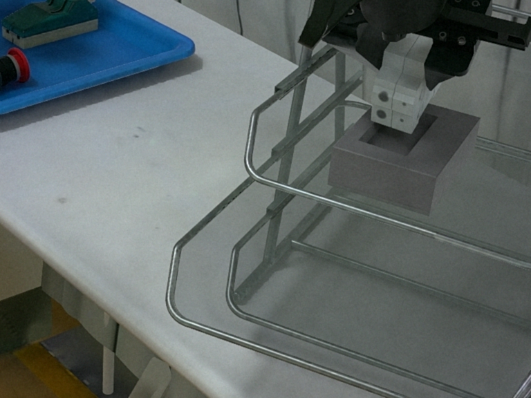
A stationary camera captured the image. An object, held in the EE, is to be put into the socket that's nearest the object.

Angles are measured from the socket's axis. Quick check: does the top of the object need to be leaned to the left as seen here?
No.
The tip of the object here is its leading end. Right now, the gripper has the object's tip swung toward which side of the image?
Right
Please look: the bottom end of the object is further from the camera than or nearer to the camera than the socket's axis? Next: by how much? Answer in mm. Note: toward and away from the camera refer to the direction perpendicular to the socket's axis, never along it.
24.5 mm further
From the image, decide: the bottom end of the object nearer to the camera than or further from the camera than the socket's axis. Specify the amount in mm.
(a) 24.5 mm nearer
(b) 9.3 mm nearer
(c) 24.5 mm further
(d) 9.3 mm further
c
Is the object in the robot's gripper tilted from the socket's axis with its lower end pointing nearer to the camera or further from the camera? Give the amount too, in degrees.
14° further
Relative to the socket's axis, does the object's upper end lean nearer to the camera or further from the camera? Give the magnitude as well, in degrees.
14° nearer
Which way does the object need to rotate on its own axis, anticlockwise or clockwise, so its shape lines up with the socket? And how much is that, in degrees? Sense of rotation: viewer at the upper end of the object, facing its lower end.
0°
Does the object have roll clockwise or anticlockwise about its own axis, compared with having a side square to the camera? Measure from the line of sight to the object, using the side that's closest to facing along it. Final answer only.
clockwise
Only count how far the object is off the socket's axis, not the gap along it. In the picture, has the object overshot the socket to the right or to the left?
It has overshot to the right.
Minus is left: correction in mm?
-2.4 mm
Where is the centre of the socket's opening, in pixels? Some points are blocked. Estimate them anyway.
(399,128)
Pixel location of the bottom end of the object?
(407,101)
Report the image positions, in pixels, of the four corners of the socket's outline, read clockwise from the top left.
(392,102), (439,115), (406,156), (356,141)
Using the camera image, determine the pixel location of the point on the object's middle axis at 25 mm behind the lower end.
(409,74)
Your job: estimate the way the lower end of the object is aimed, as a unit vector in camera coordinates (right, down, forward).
[0.02, 0.72, 0.70]
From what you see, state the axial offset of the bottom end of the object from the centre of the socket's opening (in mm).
10.8
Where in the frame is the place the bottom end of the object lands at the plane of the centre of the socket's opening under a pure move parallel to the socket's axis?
(404,114)
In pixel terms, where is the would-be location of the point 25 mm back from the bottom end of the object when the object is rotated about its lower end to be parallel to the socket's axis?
(412,71)
